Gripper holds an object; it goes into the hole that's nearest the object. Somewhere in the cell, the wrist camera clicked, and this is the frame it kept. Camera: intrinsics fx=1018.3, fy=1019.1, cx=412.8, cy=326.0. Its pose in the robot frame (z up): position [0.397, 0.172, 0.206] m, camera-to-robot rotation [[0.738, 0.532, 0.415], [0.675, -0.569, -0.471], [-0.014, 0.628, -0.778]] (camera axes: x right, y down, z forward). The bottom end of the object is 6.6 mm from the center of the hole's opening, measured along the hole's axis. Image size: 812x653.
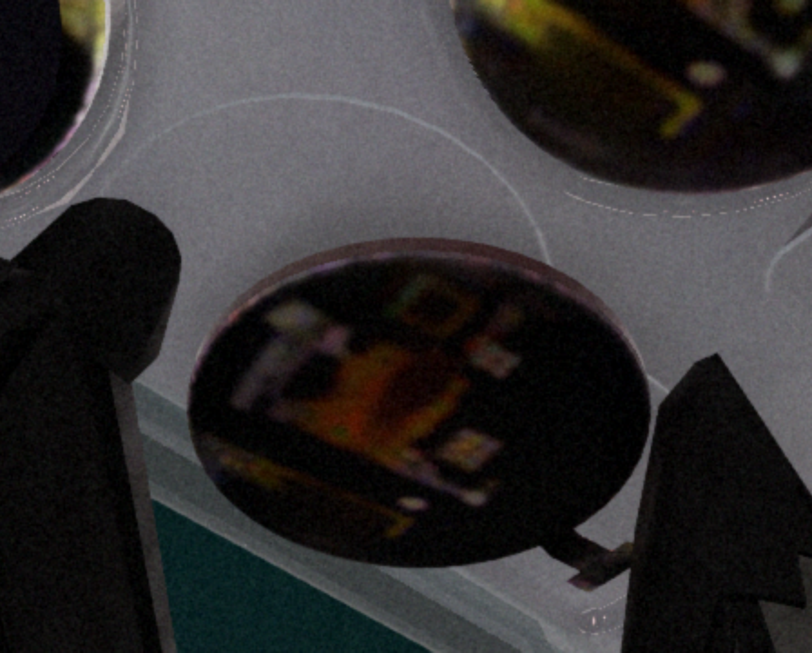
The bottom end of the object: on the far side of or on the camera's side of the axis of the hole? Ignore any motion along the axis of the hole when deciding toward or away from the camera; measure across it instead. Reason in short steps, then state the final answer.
Leading end at (418, 413), hole at (316, 319)
Gap along the axis ≈ 6.6 mm
Pushed straight in, it lands at (419, 370)
Its miss has a component of 43.1 px away from the camera
Scale that way ≈ 7.34 px/mm
Offset = 43.1 / 7.34 = 5.9 mm
So: Far side
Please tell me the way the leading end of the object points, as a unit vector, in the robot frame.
[-0.05, 0.04, -1.00]
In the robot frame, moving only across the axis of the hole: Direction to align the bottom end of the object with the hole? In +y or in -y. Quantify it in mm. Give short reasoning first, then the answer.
Move right ≈ -11.1 mm, along [0.79, 0.61, 0.00]
Move away from the camera ≈ -5.9 mm, along [0.61, -0.79, 0.00]
y: -11.1 × 0.61 + -5.9 × -0.79 = -2.1 mm
So: 2.1 mm -y
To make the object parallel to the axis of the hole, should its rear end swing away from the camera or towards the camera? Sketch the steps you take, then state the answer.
If it were straight, the object would be seen about 44° from end-on
It's seen about 47° from end-on
Its rear end leans 47 - 44 = 3° away from the camera, so its leading end points towards the camera
So: Towards
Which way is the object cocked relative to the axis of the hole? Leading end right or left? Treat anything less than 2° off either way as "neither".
neither
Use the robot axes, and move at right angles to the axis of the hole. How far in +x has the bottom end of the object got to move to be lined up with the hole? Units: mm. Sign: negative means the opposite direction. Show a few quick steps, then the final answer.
Move right ≈ -11.1 mm, along [0.79, 0.61, 0.00]
Move away from the camera ≈ -5.9 mm, along [0.61, -0.79, 0.00]
x: -11.1 × 0.79 + -5.9 × 0.61 = -12.4 mm
So: -12.4
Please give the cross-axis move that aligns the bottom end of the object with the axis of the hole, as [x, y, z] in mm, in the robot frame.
[-12.4, -2.1, 0.0]
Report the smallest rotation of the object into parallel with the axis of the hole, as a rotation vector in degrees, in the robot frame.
[-2, -3, 0]
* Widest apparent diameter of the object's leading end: 457 px
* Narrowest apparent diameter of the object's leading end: 313 px
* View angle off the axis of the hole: 39°
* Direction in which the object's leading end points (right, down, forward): [0.01, -0.68, 0.74]
